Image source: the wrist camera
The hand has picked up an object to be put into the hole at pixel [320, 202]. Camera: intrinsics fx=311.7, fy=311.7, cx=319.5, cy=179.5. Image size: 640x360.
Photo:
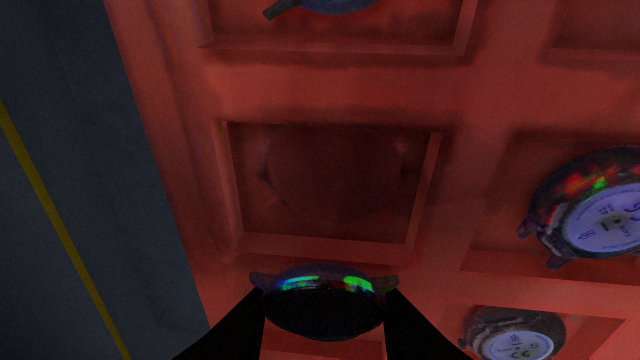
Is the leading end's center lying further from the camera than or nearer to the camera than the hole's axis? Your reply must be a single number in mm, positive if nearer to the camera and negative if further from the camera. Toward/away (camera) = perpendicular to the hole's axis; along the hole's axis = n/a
-29.6
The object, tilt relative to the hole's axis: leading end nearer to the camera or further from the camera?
Nearer
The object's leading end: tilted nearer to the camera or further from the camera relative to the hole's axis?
Nearer
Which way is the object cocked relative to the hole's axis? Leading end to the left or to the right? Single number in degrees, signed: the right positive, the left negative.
-4
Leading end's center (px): [324, 286]
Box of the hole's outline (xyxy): [207, 118, 443, 267]
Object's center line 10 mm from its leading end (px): [323, 314]
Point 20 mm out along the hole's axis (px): [312, 244]
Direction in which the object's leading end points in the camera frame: [0.05, -0.69, 0.73]
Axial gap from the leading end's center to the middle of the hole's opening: 10.8 mm
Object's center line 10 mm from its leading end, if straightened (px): [321, 311]
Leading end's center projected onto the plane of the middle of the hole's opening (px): [327, 263]
